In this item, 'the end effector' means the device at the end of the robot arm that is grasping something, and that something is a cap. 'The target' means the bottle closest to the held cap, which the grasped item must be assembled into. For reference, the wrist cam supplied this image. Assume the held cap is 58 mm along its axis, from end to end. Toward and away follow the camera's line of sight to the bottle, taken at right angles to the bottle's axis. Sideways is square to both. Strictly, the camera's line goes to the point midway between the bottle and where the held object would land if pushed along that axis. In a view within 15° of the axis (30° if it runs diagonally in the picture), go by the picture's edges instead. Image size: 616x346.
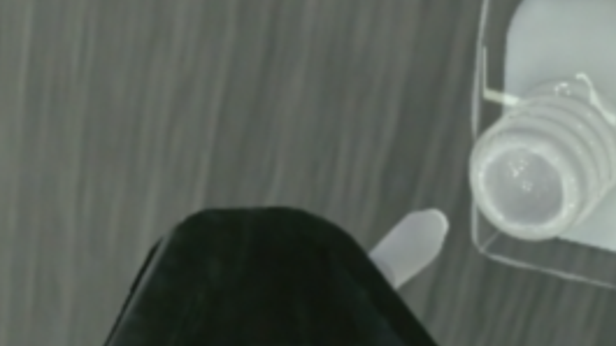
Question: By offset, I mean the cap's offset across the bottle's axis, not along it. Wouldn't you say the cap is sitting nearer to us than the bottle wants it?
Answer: No

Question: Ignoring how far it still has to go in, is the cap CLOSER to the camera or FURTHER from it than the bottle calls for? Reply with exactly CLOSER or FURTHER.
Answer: FURTHER

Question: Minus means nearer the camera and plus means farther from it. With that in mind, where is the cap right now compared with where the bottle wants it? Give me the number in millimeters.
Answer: +4.0 mm
